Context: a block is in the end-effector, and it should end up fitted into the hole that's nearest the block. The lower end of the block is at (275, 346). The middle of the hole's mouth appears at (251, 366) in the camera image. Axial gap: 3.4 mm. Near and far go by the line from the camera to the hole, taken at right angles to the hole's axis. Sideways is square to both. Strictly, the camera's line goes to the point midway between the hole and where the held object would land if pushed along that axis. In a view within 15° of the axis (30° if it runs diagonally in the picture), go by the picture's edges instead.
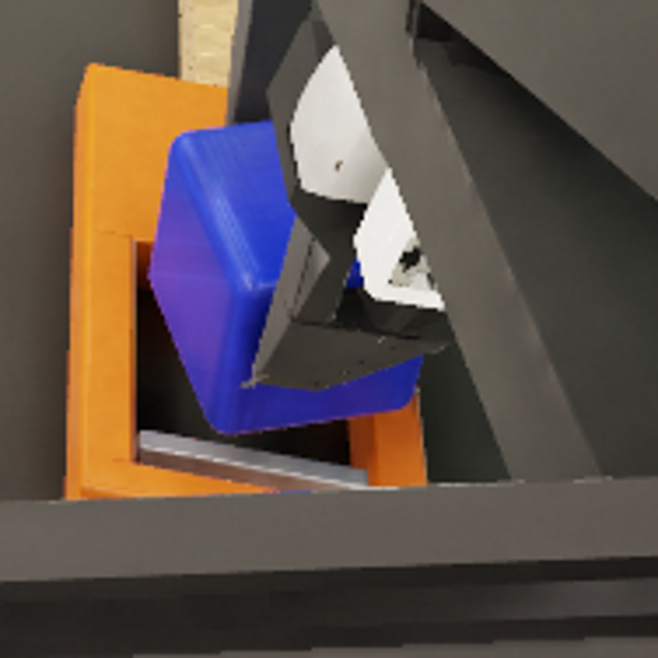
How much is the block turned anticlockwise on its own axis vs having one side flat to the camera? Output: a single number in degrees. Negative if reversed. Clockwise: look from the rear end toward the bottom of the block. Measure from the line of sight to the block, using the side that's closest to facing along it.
29

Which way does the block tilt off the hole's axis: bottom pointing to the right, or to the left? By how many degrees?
5° right

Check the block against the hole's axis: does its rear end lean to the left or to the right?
Left

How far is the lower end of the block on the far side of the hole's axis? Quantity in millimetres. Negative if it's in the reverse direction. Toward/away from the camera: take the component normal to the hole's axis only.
3.8

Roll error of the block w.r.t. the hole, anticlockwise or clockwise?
Anticlockwise

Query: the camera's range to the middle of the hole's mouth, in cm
52.4 cm

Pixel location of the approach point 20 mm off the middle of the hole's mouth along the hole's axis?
(276, 292)

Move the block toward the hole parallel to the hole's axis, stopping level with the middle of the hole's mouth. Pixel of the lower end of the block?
(271, 358)
